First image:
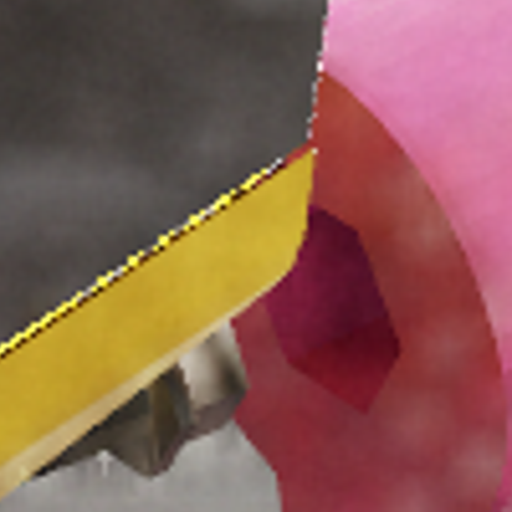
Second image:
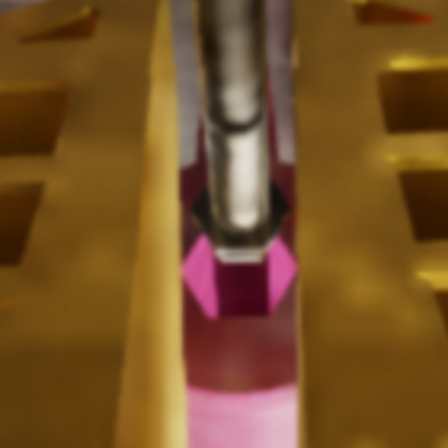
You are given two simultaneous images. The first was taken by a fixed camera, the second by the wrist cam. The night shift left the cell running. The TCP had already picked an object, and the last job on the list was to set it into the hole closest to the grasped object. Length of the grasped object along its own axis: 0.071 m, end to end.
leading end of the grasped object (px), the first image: (201, 354)
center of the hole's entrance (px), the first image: (321, 298)
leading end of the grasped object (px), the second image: (241, 231)
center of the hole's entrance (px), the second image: (238, 268)
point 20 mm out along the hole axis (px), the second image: (231, 150)
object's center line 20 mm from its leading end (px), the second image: (235, 119)
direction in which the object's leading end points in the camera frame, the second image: [0.08, 0.56, 0.83]
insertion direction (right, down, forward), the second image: [0.08, 0.63, 0.78]
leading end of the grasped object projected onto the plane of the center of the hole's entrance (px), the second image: (243, 266)
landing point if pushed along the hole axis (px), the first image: (315, 298)
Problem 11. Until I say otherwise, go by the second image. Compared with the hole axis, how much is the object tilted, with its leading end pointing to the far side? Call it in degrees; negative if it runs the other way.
+5
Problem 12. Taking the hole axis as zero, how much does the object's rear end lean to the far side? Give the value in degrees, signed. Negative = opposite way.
-5
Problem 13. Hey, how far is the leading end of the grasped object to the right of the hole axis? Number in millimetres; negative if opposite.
+0.5
